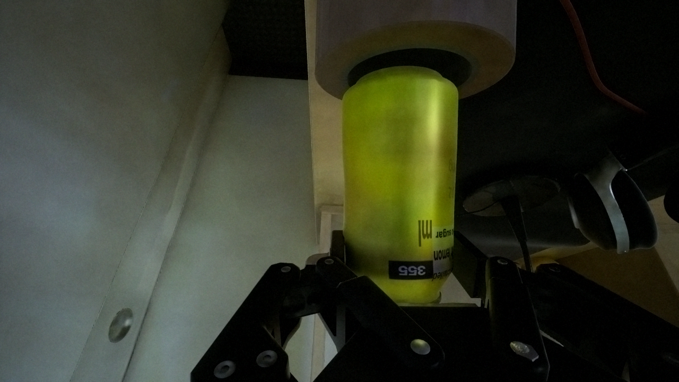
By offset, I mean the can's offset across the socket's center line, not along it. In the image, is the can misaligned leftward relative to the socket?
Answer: Yes
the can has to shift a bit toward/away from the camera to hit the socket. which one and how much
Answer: toward, 5.5 mm
